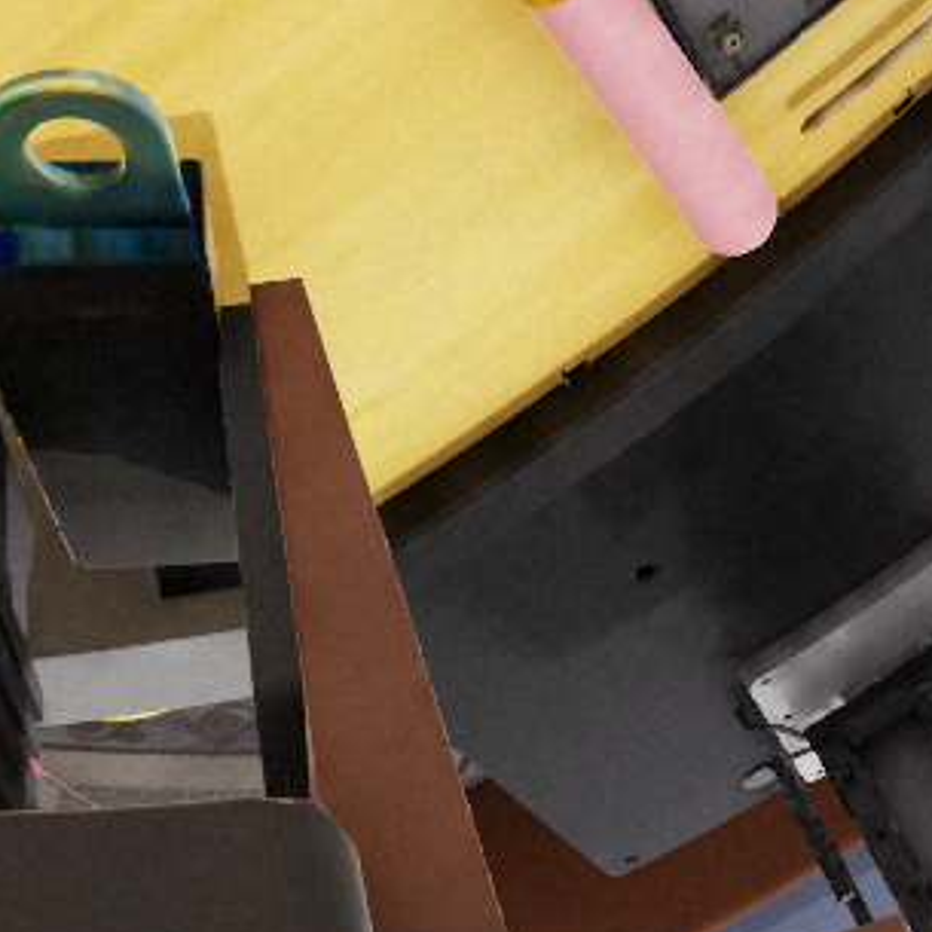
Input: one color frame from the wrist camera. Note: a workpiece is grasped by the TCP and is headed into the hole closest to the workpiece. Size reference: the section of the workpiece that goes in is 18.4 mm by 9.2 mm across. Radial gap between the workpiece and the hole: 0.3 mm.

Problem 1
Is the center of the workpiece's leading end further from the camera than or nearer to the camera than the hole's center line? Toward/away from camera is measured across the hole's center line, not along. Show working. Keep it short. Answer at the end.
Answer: Leading end at [162, 528], hole at [220, 553]
Gap along the axis ≈ 30.1 mm
Pushed straight in, it lands at [186, 612]
Its miss has a component of 49.8 px nearer to the camera
Scale that way ≈ 7.25 px/mm
Offset = 49.8 / 7.25 = 6.9 mm
Answer: Nearer

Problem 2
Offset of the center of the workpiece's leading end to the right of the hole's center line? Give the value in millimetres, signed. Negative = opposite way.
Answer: -5.9

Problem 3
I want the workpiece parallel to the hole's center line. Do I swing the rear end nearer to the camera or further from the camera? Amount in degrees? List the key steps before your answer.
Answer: Leading end at [162, 528]
50 mm back along its center line: [93, 241]
If it were straight, that would be at [91, 275]
The difference has a component of 33.4 px further from the camera
At about 11.36 px/mm, that's 33.4 / 11.36 = 2.9 mm
Its rear end leans asin(2.9 / 50) = 3° that way, so its leading end points nearer to the camera
Answer: 3 deg nearer

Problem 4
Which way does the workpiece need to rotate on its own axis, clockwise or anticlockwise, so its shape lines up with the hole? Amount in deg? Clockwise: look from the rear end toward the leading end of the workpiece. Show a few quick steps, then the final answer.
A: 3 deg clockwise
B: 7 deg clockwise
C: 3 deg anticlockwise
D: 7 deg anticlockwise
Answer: Across its leading end, its midline runs from [76, 532] to [248, 522]
Matched to the hole, that would run from [76, 541] to [247, 514]
So it's rolled about 7° clockwise
Answer: D
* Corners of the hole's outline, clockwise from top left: [142, 531], [287, 506], [301, 575], [151, 601]
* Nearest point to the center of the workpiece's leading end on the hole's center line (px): [203, 459]
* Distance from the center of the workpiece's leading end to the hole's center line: 9.0 mm
